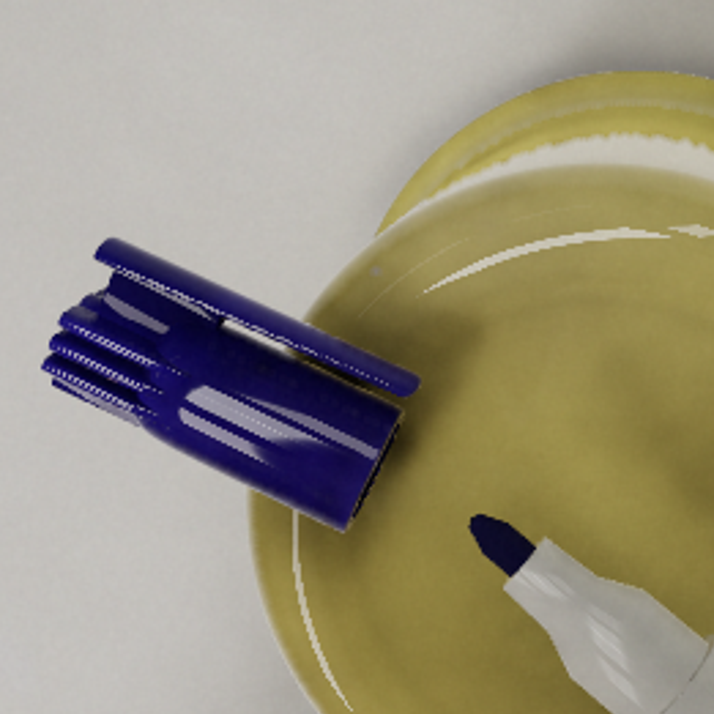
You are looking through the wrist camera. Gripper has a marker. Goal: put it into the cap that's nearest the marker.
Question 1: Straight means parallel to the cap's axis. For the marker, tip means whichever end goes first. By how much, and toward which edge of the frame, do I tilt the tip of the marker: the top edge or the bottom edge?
15° toward the bottom edge
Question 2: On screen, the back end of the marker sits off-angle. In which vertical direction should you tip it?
Up
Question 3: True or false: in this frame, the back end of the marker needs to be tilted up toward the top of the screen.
True
